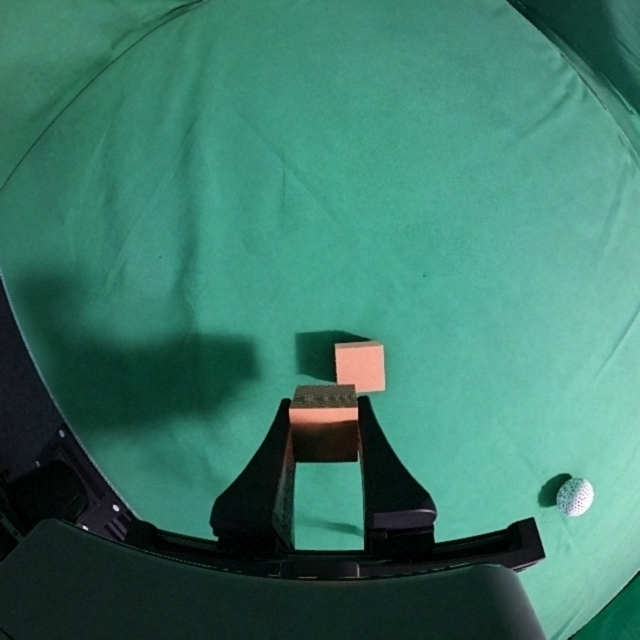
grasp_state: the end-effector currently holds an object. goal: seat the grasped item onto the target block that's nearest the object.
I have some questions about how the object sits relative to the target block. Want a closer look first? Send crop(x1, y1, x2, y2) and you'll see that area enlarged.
crop(230, 290, 430, 490)
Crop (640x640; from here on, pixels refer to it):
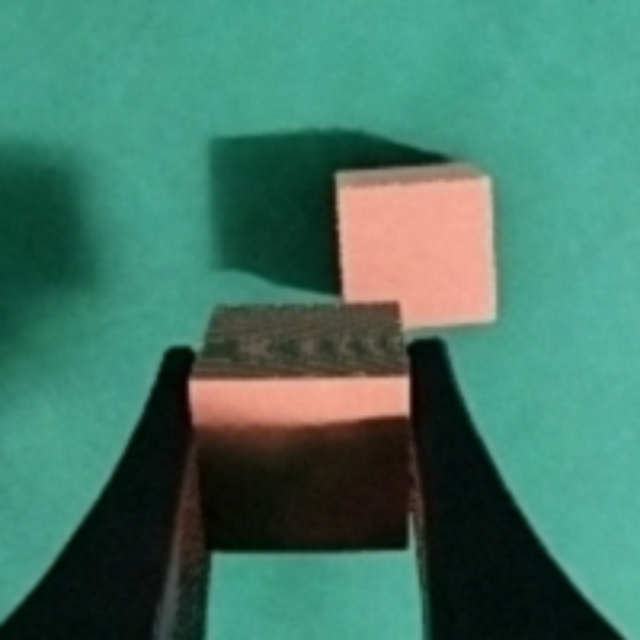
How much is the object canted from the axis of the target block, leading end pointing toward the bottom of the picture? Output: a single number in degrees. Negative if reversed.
-7
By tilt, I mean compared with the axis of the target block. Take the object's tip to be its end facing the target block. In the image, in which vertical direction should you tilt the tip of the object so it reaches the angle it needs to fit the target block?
Down
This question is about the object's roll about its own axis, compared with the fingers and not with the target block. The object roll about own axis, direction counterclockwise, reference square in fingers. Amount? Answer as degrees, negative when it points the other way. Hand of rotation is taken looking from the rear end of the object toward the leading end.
-1
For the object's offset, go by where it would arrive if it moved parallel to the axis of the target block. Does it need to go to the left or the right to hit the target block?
right
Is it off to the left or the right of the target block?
left
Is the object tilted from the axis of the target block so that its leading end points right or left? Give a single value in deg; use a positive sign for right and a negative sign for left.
1
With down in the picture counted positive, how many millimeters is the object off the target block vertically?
15.6 mm
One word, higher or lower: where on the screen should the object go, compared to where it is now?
higher
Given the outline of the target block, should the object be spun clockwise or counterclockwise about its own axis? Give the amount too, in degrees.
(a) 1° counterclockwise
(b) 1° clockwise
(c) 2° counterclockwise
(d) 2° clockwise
c
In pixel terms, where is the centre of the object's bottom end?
[310, 383]
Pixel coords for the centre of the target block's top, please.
[417, 256]
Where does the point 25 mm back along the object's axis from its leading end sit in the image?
[303, 455]
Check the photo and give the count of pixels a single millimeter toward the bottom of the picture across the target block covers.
4.9
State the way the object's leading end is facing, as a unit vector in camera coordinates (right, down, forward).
[0.06, -0.16, 0.99]
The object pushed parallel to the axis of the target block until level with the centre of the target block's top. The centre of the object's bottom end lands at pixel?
[313, 331]
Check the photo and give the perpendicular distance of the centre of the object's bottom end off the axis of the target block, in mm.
26.0 mm
